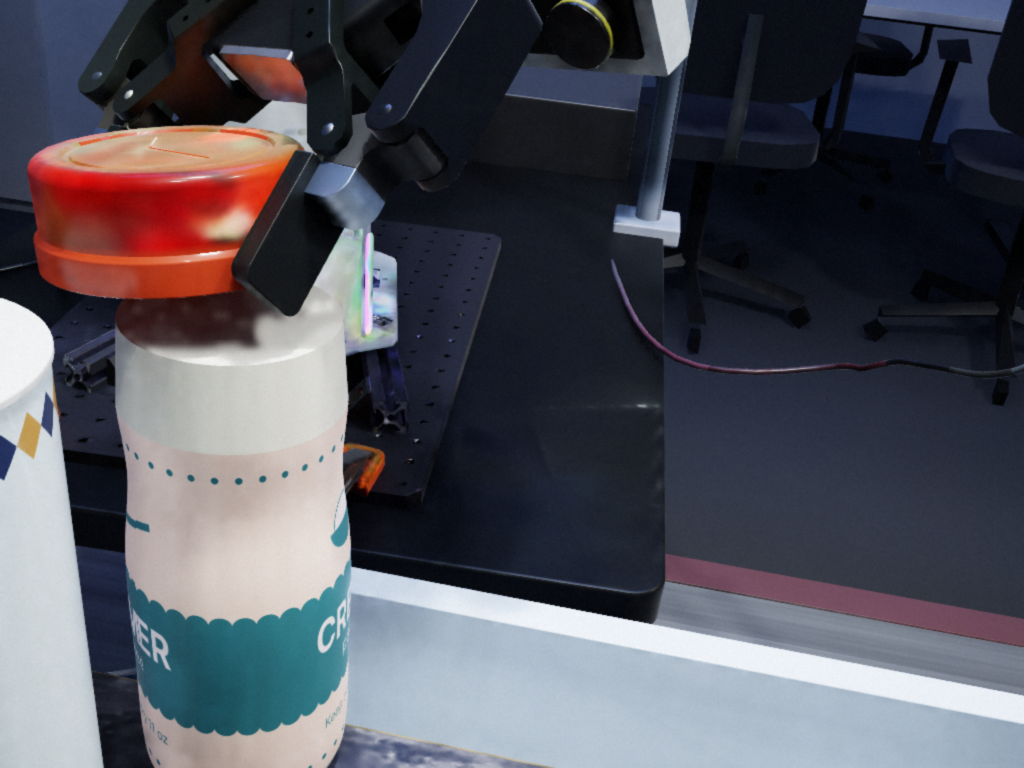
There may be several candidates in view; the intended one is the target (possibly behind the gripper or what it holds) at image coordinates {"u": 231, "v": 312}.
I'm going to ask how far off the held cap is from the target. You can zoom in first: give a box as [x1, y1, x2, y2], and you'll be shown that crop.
[0, 20, 620, 640]
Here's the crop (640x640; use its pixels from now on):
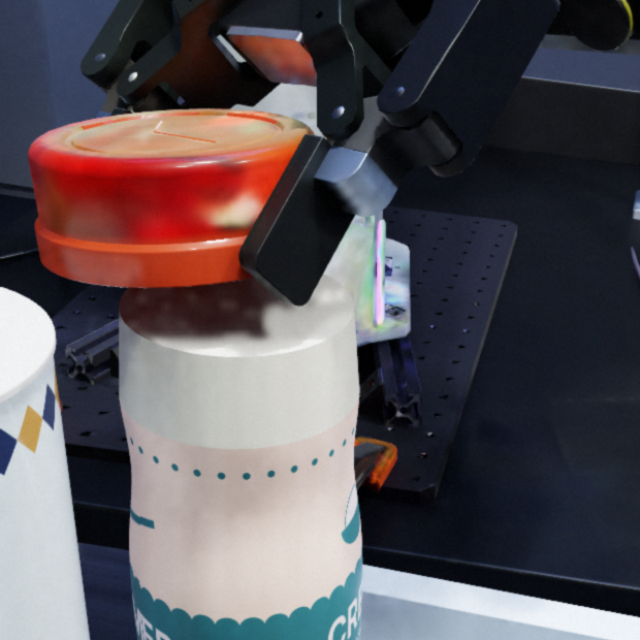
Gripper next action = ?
Swing the held cap's top 3 deg right and 7 deg closer to the camera, pivoting on its leading end. Shift the held cap 0.0121 m right and 0.0100 m closer to the camera. Then guide it straight on.
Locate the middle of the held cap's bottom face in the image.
(190, 244)
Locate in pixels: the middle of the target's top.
(239, 302)
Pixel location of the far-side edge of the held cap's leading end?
(192, 209)
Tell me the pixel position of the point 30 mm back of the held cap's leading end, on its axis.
(177, 133)
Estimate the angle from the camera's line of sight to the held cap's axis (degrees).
74 deg
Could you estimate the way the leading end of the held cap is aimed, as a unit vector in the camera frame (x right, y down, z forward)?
[0.00, 0.92, 0.39]
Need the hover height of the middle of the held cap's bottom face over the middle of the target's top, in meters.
0.0130 m
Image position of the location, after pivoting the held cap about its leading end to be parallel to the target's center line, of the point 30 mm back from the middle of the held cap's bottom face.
(184, 136)
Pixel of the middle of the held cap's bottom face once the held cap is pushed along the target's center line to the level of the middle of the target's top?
(193, 287)
